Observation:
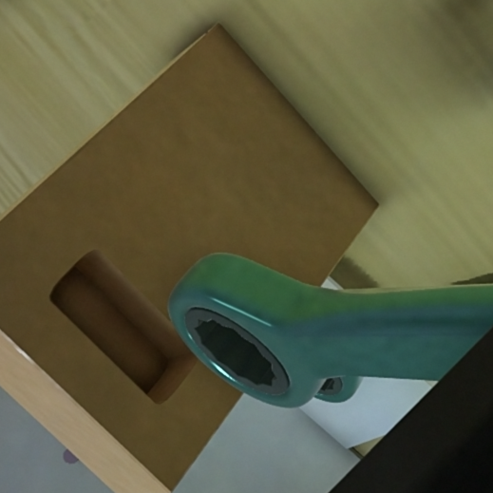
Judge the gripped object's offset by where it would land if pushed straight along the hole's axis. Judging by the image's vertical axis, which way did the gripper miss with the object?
Down
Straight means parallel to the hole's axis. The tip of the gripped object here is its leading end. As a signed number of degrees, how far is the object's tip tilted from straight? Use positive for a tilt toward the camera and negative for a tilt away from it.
+1.6°
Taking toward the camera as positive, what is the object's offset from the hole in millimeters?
3 mm
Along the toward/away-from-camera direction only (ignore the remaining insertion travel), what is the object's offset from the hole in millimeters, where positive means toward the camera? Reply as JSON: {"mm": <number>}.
{"mm": 3}
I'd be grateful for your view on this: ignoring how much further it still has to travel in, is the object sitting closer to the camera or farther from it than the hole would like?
closer
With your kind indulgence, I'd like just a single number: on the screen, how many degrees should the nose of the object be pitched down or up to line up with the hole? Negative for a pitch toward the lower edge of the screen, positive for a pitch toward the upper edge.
-8.7°
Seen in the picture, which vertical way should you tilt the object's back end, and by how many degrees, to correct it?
Up, 8.7°
